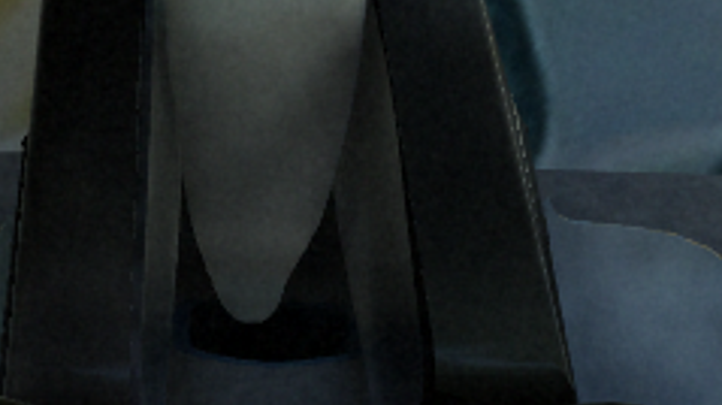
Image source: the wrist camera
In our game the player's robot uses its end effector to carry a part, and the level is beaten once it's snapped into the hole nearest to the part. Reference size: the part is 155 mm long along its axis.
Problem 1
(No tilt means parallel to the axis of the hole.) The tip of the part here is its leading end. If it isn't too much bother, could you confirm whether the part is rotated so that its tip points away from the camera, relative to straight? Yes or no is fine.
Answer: No
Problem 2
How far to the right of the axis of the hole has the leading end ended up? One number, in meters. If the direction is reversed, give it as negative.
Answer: -0.0016
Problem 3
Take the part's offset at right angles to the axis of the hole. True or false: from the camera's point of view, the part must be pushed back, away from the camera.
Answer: False
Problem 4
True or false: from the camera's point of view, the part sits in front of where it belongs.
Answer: False
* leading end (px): (249, 306)
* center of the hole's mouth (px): (270, 333)
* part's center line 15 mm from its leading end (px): (256, 162)
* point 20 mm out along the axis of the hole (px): (283, 143)
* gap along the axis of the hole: 0.0008 m
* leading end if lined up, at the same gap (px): (270, 327)
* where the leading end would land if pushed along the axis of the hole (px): (248, 312)
